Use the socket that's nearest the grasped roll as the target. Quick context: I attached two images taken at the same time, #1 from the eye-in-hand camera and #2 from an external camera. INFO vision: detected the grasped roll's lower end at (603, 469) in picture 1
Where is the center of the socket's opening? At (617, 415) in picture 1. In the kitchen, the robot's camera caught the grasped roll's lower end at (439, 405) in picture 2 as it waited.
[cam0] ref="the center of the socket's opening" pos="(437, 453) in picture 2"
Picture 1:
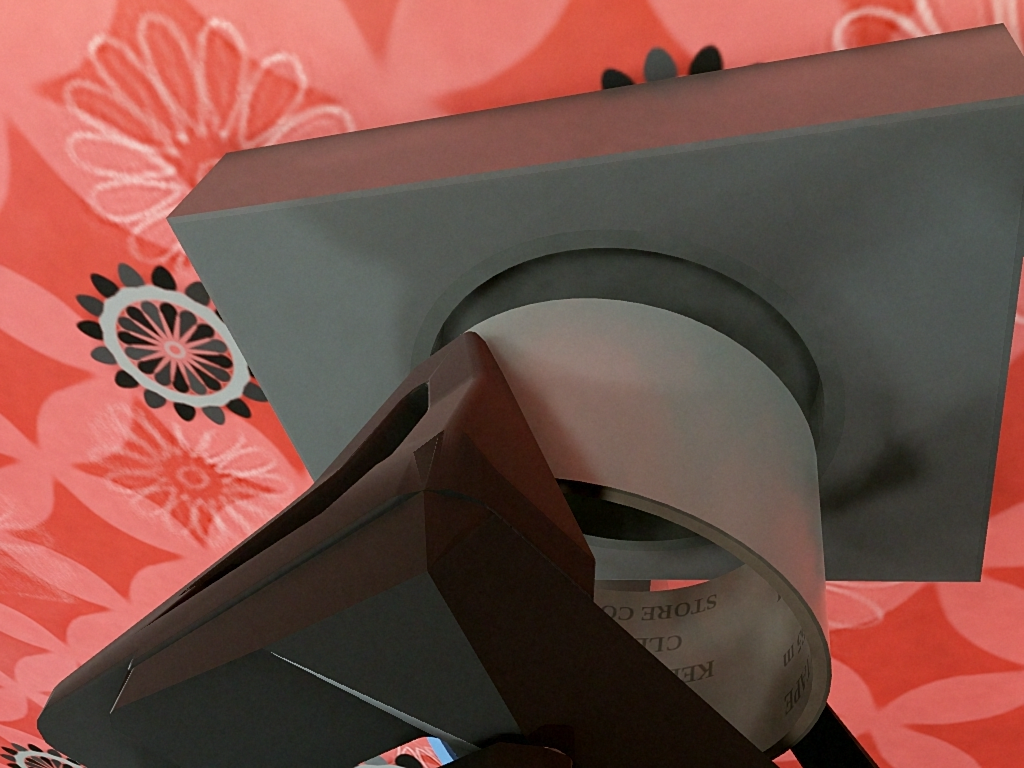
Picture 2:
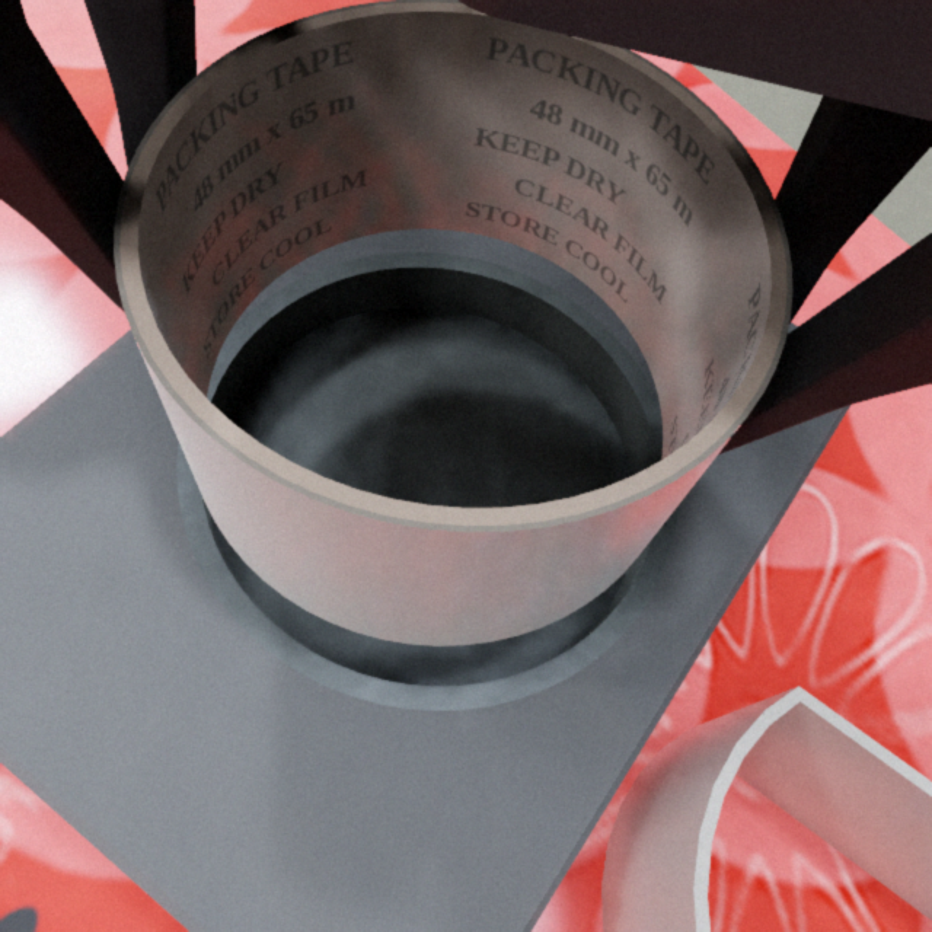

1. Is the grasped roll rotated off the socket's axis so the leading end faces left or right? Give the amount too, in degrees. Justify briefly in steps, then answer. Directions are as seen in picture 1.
Leading end at (603, 469)
20 mm back along its center line: (589, 542)
If it were straight, that would be at (590, 546)
The difference has a component of 2.4 px left
At about 5.37 px/mm, that's 2.4 / 5.37 = 0.4 mm
Its tail end leans asin(0.4 / 20) = 1° that way, so its leading end points right
Answer: right, 1°
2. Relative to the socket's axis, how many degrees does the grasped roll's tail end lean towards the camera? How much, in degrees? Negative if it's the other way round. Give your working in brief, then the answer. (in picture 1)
If it were straight, the grasped roll would be seen about 47° from end-on
It's seen about 45° from end-on
Its tail end leans 47 - 45 = 2° towards the camera, so its leading end points away from the camera
Answer: 2
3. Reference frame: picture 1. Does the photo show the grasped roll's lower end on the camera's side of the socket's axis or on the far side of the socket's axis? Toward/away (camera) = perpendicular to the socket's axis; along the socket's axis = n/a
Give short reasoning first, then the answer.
Picture 1: leading end at (603, 469), socket at (617, 415)
Picture 2: leading end at (439, 405), socket at (437, 453)
Let g be the gap along the axis, d the offset away from picture 1's camera, and s the offset to the right in picture 1
s ≈ -1.1 mm
In picture 1 it looks 11.3 mm out along the axis: 0.69 g + 0.72 d = 11.3
In picture 2 it looks 8.0 mm out along the axis: 0.45 g - 0.58 d + 0.68 s = 8.0
Solving: g = 17.7 mm, d = -1.3 mm
Answer: camera's side
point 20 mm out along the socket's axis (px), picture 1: (606, 482)
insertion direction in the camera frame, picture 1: [0.19, -0.66, 0.73]
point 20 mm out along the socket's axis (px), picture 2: (451, 401)
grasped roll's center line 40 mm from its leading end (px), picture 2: (461, 247)
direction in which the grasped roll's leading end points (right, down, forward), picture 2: [-0.10, 0.44, 0.89]
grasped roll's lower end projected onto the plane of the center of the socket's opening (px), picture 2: (428, 451)
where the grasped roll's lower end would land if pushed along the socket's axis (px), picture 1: (612, 410)
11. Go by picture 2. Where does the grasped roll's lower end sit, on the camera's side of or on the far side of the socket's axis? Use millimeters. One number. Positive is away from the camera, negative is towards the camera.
0.1
